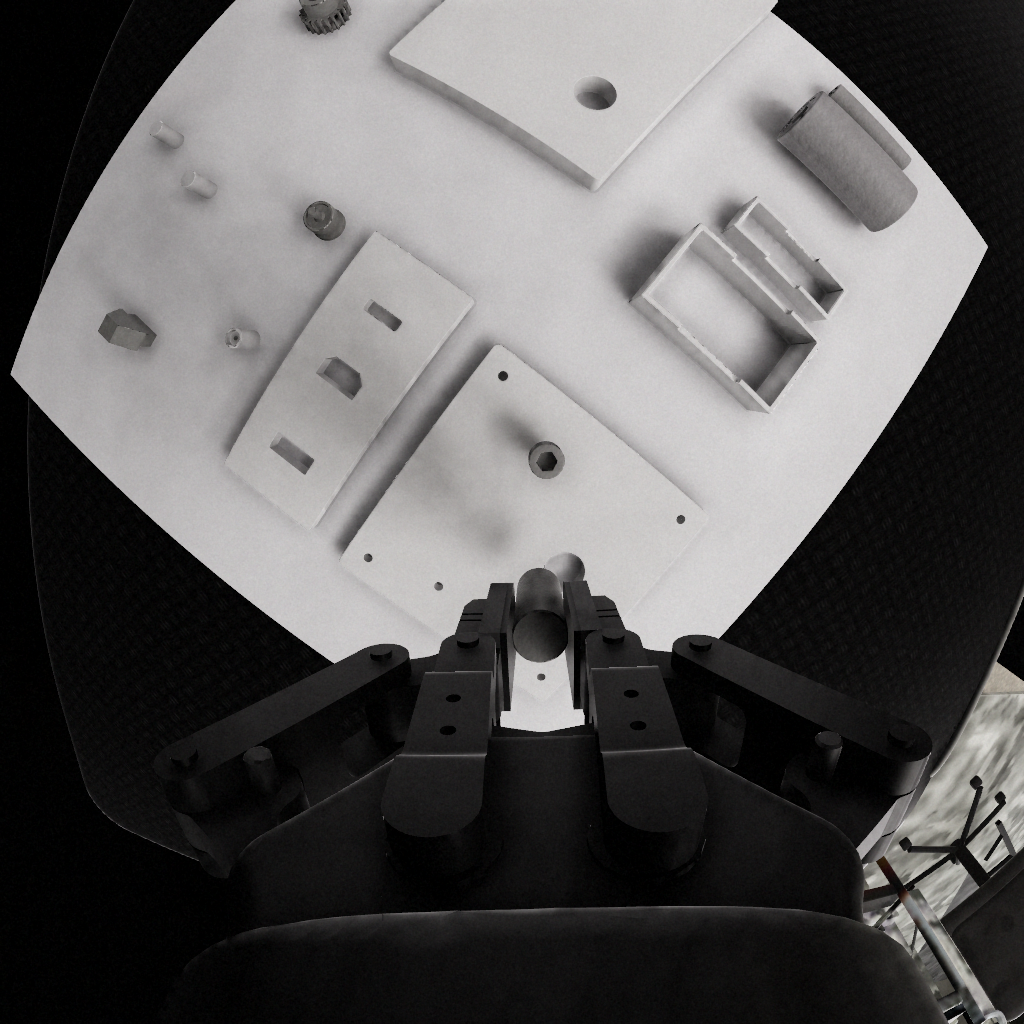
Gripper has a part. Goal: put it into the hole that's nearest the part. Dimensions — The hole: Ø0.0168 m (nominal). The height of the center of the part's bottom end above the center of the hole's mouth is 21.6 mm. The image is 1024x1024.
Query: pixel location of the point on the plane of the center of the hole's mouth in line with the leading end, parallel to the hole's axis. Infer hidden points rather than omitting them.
(536, 567)
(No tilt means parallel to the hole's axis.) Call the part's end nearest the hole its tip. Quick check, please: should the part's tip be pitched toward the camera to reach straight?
Yes
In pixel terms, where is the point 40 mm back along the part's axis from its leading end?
(539, 626)
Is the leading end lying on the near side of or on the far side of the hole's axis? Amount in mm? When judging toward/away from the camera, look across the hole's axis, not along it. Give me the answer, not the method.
near side, 4.3 mm
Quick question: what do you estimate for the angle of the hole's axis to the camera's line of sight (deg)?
22°
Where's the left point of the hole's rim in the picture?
(543, 576)
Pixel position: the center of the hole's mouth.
(564, 572)
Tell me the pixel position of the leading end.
(538, 588)
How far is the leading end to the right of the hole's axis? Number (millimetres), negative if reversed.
-10.5
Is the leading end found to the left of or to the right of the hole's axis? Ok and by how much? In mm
left, 10.5 mm
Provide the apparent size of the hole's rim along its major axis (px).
42 px
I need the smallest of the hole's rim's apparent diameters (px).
39 px
